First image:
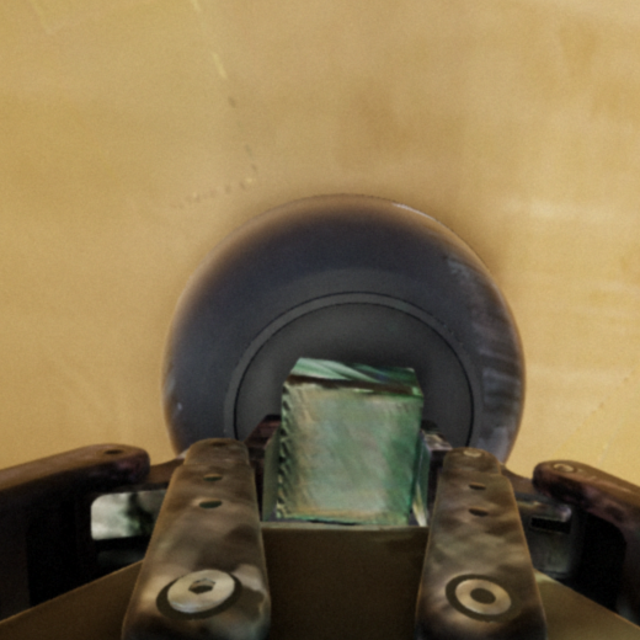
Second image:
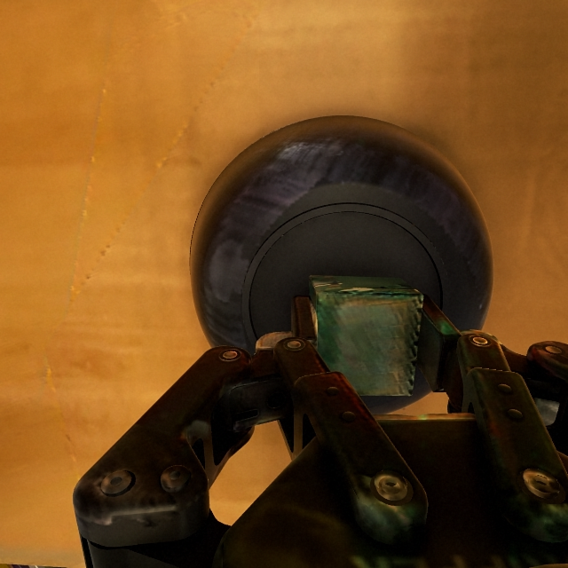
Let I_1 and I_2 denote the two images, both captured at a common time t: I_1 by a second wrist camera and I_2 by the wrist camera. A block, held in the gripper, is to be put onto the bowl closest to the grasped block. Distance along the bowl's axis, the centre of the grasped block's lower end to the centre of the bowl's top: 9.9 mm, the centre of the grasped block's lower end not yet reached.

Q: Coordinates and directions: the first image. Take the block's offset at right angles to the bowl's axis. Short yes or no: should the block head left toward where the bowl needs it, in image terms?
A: No
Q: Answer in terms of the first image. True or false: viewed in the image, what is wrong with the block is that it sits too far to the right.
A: False
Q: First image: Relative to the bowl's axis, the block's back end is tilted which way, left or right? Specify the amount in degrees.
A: 5 degrees left
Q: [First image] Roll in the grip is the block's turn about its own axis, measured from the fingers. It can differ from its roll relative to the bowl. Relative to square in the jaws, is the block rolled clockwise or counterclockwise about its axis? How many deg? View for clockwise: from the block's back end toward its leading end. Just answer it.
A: 2 degrees clockwise
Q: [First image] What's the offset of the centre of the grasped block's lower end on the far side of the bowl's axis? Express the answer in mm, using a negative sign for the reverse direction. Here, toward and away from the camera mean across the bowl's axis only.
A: -4
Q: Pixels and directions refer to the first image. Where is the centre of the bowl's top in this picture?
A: (361, 420)
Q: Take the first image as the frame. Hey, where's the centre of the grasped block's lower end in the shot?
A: (352, 421)
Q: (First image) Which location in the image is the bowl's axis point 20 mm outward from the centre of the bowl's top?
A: (366, 440)
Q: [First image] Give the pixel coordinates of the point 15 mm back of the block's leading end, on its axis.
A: (351, 438)
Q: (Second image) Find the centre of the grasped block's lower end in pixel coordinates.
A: (351, 321)
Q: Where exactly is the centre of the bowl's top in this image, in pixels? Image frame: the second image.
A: (341, 306)
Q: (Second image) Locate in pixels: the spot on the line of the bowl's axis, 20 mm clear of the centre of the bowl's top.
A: (344, 323)
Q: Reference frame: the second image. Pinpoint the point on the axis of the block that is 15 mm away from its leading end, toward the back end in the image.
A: (358, 334)
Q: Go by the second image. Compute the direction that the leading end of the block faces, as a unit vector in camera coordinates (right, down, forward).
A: [-0.02, -0.26, 0.97]
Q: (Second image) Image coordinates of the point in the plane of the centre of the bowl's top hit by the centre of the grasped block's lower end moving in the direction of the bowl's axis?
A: (349, 313)
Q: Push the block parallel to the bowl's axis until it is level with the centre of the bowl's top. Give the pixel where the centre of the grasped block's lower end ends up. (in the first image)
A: (351, 412)
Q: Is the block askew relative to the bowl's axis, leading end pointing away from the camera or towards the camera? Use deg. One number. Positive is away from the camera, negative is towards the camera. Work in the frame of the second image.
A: 0
